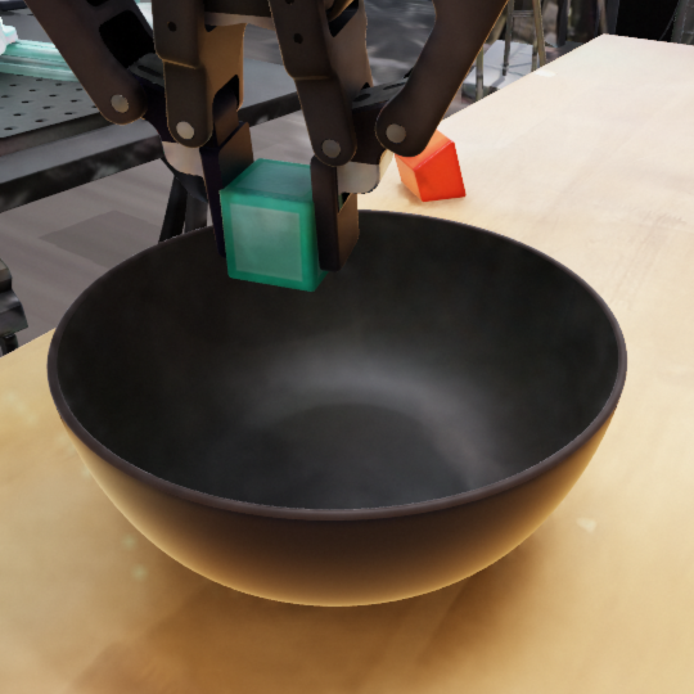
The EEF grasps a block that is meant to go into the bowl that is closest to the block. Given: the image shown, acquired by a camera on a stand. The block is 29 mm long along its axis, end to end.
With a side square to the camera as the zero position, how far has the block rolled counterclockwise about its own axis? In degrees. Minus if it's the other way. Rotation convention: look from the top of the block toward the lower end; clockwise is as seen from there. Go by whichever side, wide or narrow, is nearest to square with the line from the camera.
-25
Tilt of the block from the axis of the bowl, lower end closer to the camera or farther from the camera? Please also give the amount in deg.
Farther, 2 degrees
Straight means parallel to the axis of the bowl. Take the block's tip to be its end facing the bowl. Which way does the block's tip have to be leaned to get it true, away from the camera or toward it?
Toward
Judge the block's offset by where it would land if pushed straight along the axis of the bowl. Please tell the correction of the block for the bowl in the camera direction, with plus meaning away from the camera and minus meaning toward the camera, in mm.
-15 mm
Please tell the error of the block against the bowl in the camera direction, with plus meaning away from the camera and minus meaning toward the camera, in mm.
+15 mm
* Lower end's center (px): [287, 265]
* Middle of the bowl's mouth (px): [345, 316]
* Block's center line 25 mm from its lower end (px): [283, 192]
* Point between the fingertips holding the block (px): [289, 249]
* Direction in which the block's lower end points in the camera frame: [-0.03, 0.84, 0.54]
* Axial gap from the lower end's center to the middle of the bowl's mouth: 10 mm
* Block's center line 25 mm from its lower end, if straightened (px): [284, 190]
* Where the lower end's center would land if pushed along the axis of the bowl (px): [289, 293]
